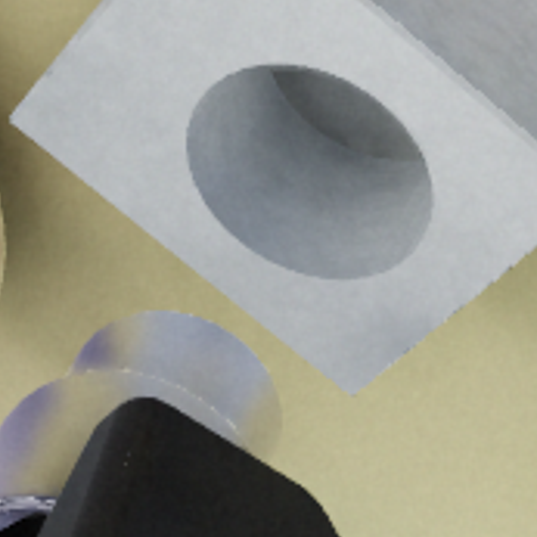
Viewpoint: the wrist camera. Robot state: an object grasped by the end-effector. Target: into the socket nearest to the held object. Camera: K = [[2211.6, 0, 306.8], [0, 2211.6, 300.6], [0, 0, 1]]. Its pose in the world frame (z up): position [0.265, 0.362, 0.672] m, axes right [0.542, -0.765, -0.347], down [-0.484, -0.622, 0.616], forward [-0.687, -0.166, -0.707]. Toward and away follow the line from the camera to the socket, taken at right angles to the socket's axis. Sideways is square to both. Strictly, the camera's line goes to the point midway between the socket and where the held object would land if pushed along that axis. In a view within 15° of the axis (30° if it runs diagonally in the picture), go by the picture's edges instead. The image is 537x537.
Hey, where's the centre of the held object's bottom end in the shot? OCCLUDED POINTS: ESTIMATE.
(176, 406)
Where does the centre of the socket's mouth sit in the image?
(307, 175)
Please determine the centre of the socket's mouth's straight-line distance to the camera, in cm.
15.2 cm
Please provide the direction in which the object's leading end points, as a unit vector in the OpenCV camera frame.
[0.22, -0.46, 0.86]
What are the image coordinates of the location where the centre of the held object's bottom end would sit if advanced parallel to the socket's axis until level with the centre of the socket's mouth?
(281, 230)
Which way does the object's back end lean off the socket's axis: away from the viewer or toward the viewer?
Toward
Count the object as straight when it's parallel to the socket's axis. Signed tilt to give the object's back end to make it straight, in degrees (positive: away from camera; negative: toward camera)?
+14.8°
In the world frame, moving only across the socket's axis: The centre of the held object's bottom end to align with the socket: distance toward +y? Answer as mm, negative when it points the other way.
1.5
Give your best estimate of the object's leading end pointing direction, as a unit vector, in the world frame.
[-0.26, -0.02, -0.97]
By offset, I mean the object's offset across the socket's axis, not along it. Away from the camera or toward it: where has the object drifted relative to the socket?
Away from it
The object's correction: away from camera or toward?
Toward the camera.
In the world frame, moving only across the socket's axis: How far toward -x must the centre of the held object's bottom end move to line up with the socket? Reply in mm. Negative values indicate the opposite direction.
-5.6
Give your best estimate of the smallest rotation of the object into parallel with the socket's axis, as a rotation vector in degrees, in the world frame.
[1, -15, 0]
